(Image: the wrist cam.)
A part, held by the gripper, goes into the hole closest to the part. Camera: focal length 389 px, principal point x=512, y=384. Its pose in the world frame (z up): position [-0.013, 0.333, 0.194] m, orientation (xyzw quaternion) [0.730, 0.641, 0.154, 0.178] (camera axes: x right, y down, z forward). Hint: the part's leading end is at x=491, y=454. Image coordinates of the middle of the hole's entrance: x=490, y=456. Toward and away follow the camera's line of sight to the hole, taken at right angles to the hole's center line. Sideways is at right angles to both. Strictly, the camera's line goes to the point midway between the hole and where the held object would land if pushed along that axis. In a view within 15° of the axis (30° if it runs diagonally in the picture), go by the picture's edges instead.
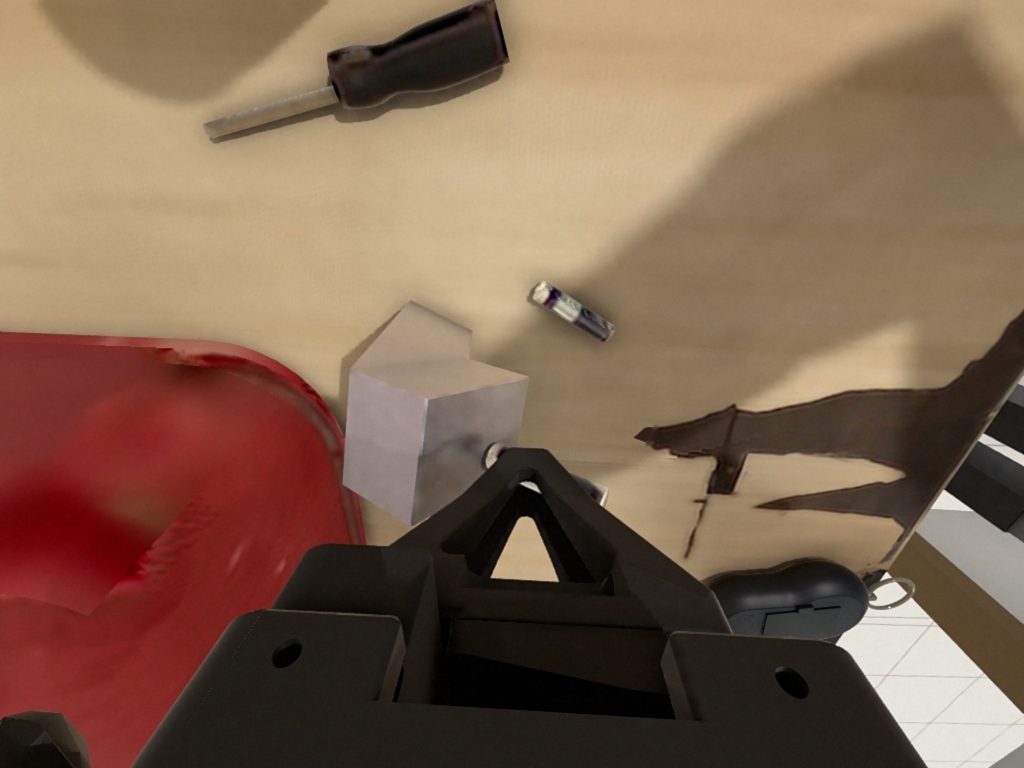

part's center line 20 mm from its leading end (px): x=537, y=475
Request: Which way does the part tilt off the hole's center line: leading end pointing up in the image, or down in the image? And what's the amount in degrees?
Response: 0°
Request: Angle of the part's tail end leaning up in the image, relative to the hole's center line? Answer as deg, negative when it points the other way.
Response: 0
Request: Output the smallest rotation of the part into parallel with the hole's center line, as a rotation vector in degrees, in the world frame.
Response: [0, 0, 0]
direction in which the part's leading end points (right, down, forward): [-0.83, -0.26, 0.49]
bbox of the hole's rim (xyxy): [480, 442, 499, 471]
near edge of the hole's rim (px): x=483, y=453
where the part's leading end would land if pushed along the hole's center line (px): x=490, y=454
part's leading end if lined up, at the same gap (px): x=490, y=456
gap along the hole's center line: 0.3 mm
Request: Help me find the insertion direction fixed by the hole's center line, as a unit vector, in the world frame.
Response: [-0.11, -0.83, -0.55]
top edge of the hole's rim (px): x=496, y=442
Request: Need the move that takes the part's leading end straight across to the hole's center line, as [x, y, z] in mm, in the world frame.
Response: [0.6, -0.3, 0.3]
